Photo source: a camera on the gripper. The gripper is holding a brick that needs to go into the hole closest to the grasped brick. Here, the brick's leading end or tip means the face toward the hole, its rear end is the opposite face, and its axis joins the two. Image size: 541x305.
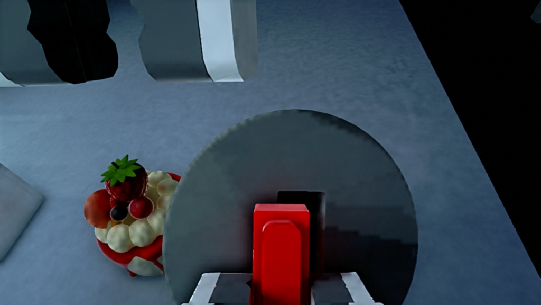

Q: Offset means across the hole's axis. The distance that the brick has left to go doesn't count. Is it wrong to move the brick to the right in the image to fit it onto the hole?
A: No
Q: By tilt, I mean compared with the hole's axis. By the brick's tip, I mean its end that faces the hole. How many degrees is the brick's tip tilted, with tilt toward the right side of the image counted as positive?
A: 10°
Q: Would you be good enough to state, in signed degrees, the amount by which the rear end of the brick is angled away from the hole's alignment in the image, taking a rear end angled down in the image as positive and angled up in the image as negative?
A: +3°
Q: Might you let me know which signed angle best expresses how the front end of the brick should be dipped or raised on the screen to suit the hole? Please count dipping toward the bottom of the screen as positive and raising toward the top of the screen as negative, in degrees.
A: +3°
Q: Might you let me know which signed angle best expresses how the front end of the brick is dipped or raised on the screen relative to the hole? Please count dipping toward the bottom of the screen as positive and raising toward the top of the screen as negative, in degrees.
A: -3°
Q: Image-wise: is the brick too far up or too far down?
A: Too far down
